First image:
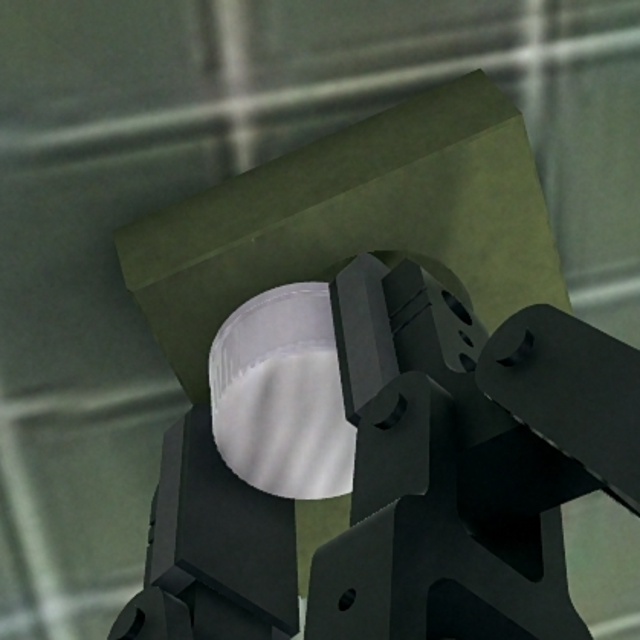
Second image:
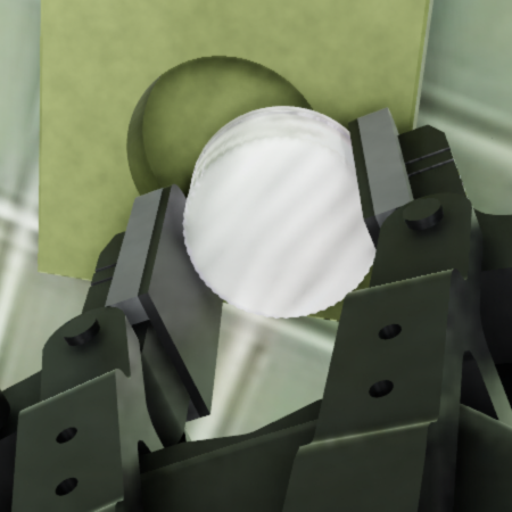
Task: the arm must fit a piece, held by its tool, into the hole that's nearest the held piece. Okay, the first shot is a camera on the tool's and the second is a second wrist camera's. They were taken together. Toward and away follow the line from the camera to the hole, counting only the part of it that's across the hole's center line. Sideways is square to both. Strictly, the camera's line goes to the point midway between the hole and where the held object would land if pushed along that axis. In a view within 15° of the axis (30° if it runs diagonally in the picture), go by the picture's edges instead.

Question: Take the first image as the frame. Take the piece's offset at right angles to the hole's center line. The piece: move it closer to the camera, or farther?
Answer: Farther
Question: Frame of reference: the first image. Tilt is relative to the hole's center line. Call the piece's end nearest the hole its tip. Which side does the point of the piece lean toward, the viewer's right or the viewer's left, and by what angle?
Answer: The viewer's right, 9°
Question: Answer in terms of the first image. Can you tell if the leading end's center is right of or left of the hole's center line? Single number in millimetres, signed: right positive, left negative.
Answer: -10.9
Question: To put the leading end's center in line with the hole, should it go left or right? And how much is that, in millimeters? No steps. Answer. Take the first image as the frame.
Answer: 10.9 mm right
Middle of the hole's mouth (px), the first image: [373, 344]
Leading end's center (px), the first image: [307, 363]
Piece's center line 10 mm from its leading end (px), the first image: [313, 402]
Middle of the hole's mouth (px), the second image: [225, 156]
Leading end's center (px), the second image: [283, 194]
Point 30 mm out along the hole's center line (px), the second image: [180, 222]
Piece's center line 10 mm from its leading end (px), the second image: [282, 217]
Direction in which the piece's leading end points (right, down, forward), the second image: [0.05, -0.37, 0.93]
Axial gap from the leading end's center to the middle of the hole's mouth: 2.7 mm
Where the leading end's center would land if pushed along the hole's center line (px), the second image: [286, 188]
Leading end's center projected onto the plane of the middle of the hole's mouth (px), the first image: [303, 353]
